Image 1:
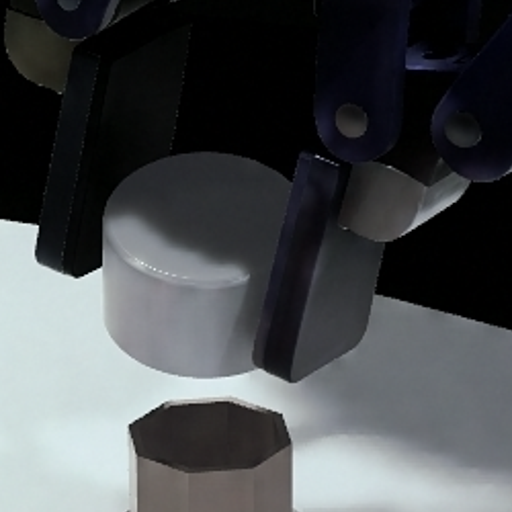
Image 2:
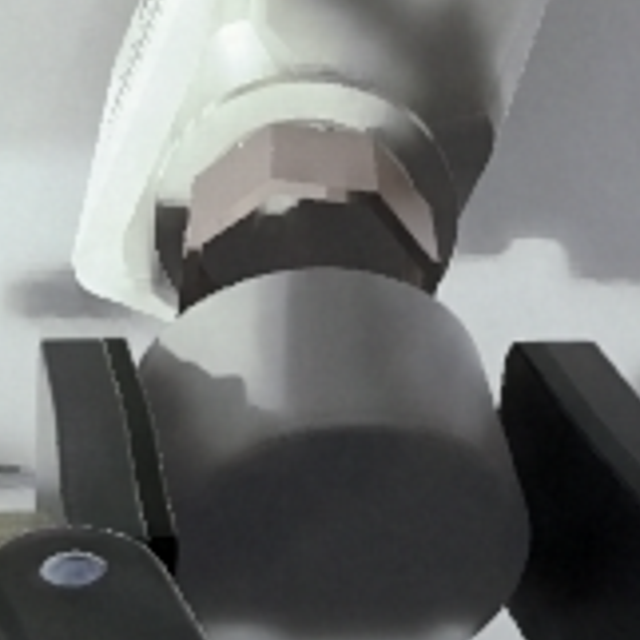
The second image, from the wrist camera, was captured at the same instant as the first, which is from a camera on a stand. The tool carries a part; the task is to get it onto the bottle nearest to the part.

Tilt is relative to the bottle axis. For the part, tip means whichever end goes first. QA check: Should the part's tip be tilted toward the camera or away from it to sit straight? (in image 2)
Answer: The tip should be tilted 13° away from the camera.
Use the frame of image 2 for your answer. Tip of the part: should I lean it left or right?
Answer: Right.
